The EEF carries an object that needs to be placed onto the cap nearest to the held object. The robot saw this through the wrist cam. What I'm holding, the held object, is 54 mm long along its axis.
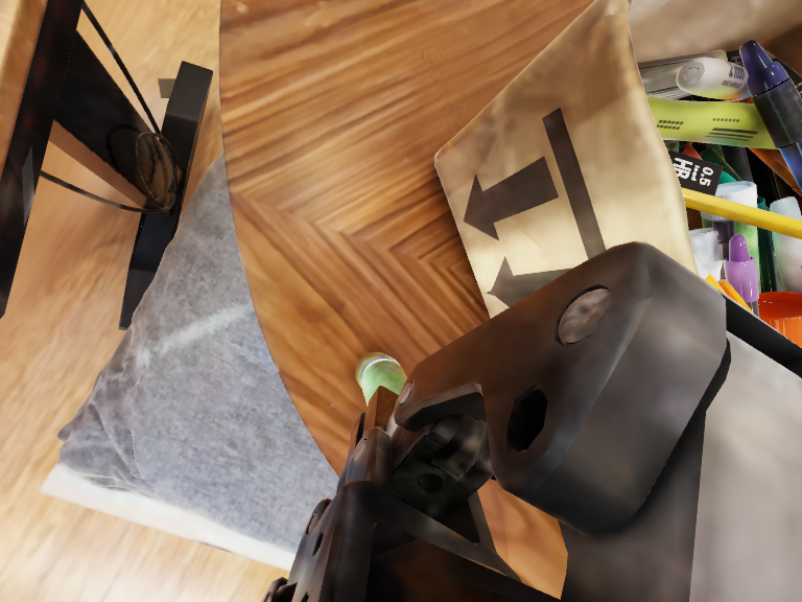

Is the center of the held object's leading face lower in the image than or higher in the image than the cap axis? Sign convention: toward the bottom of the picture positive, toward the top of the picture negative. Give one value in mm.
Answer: -0.7
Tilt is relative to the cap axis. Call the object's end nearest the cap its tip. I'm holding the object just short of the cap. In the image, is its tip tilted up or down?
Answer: Up
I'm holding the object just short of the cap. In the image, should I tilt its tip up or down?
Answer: Down
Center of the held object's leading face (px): [381, 375]
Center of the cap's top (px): [380, 375]
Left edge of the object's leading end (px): [361, 376]
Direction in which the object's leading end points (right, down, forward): [-0.24, -0.31, 0.92]
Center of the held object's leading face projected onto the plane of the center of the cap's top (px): [379, 373]
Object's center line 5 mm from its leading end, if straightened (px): [383, 377]
